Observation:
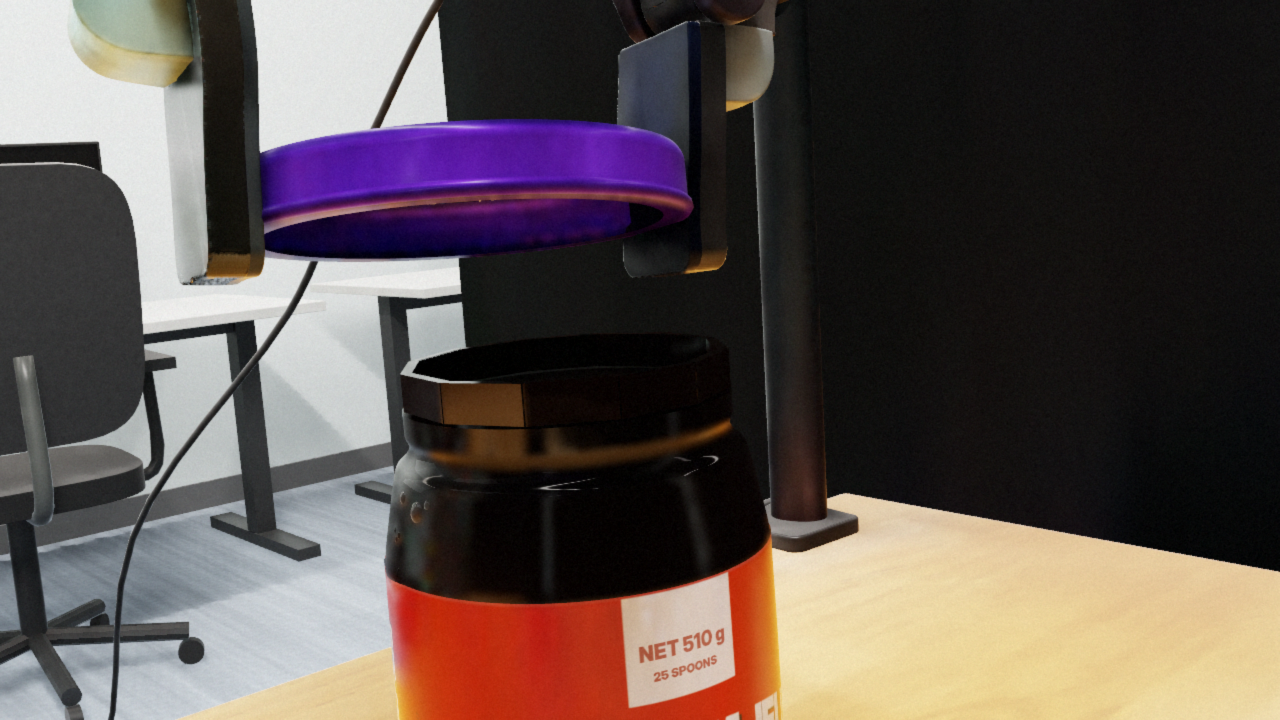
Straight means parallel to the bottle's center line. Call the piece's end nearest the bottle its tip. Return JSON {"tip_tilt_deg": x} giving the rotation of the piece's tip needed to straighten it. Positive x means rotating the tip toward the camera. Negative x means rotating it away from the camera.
{"tip_tilt_deg": -10}

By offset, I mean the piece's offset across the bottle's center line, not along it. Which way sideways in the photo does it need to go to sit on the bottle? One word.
right

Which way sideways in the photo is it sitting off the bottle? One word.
left

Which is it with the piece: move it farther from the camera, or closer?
Move it farther from the camera, 43.0 mm.

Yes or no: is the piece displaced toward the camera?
Yes
